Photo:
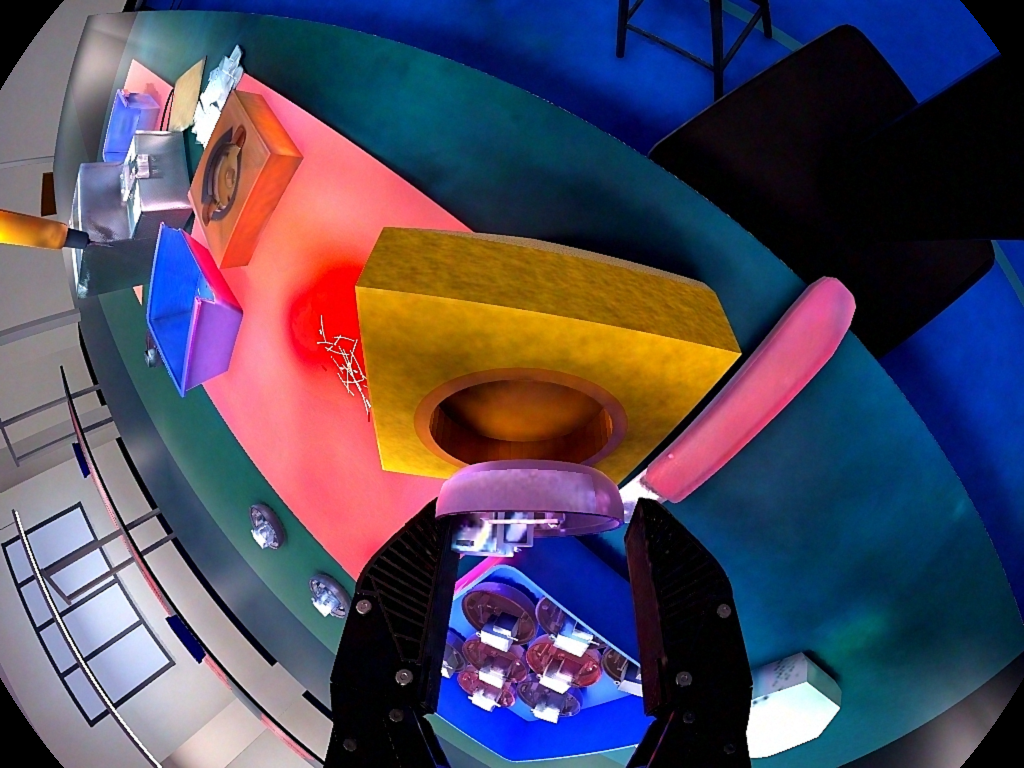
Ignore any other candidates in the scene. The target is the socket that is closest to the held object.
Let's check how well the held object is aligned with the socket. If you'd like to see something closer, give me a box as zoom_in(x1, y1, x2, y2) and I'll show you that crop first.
zoom_in(380, 320, 710, 650)
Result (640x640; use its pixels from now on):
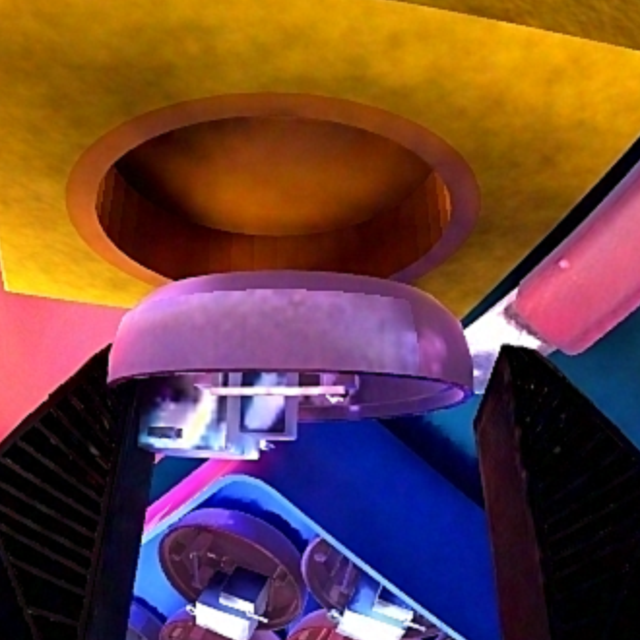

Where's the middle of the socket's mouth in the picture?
(272, 224)

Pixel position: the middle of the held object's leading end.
(292, 313)

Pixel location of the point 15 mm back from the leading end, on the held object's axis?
(290, 394)

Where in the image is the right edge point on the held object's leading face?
(444, 314)

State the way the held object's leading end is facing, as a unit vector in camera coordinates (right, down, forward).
[0.04, -0.88, 0.47]

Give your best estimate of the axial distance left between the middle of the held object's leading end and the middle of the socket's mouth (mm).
15

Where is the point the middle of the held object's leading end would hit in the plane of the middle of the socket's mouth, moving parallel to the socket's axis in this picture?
(292, 243)

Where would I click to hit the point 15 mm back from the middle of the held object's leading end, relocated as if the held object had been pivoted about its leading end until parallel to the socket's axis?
(291, 391)

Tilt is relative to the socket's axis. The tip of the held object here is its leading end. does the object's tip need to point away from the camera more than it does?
yes

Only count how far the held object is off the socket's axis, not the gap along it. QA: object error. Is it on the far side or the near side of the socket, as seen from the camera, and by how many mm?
Far side, 7 mm

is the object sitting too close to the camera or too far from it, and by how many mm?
too far from the camera, 7 mm

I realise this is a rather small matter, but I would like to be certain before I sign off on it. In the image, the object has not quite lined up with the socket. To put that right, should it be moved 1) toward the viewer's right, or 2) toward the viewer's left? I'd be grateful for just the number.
2

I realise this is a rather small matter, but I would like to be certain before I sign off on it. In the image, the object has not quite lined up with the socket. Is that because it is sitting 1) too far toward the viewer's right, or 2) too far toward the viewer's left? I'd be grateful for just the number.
1

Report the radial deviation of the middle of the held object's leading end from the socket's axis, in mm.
8
